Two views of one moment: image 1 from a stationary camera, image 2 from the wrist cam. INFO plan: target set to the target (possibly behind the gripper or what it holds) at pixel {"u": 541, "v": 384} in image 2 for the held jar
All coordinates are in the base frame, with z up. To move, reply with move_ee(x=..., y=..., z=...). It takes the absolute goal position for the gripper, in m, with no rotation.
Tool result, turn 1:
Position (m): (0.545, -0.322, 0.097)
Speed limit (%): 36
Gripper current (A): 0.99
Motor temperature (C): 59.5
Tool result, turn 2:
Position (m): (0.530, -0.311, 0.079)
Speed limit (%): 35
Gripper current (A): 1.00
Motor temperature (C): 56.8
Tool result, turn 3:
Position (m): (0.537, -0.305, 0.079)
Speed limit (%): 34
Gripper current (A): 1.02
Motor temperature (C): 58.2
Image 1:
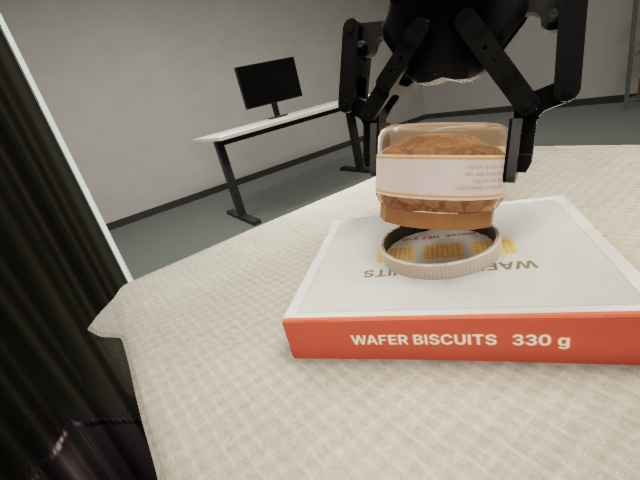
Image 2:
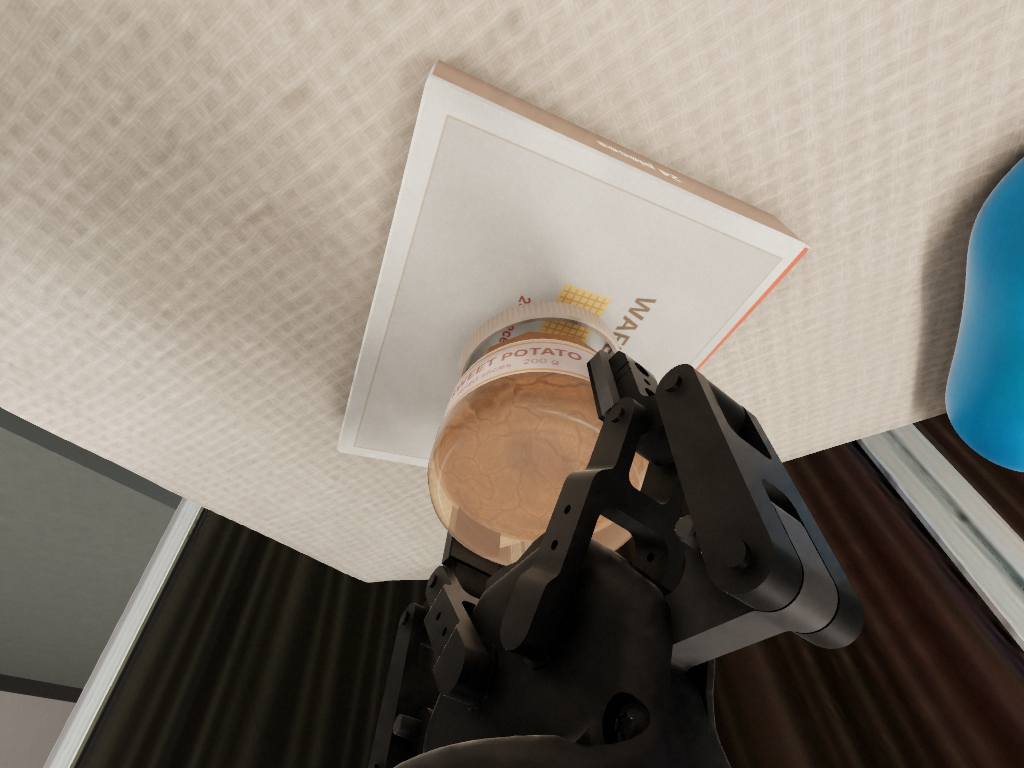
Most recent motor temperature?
58.2 C
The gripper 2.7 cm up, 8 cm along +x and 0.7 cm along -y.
move_ee(x=0.617, y=-0.312, z=0.106)
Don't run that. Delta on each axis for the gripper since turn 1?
(-0.008, 0.017, -0.018)
